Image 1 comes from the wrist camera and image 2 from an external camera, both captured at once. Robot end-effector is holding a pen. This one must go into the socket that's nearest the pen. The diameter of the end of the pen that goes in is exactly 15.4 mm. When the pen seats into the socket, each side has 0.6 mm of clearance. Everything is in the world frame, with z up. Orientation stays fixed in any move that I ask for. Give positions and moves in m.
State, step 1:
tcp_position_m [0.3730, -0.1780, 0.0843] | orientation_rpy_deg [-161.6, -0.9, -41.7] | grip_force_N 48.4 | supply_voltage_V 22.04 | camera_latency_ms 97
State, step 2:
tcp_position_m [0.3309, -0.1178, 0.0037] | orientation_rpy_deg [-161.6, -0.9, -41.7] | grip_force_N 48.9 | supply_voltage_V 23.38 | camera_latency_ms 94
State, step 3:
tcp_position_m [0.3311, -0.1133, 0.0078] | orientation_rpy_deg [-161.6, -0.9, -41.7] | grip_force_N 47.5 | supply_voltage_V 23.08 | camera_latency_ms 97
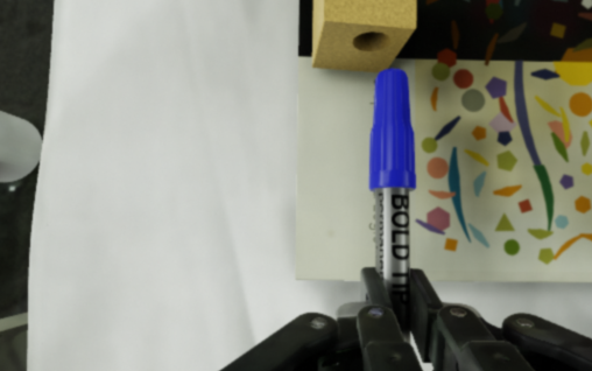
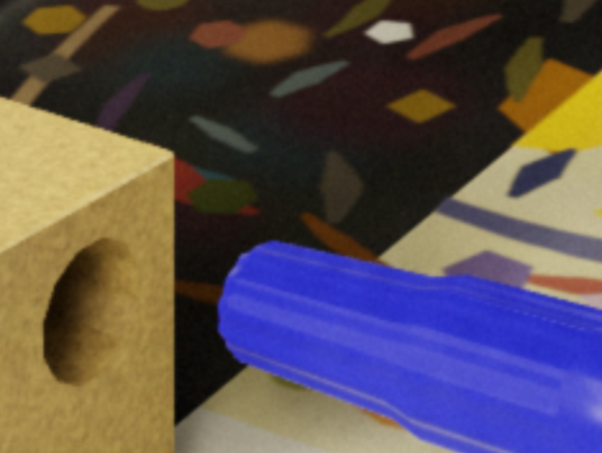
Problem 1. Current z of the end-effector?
0.0078 m
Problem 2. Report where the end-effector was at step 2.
[0.3309, -0.1178, 0.0037]
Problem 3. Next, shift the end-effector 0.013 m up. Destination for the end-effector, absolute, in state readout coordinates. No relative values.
[0.3311, -0.1133, 0.0208]
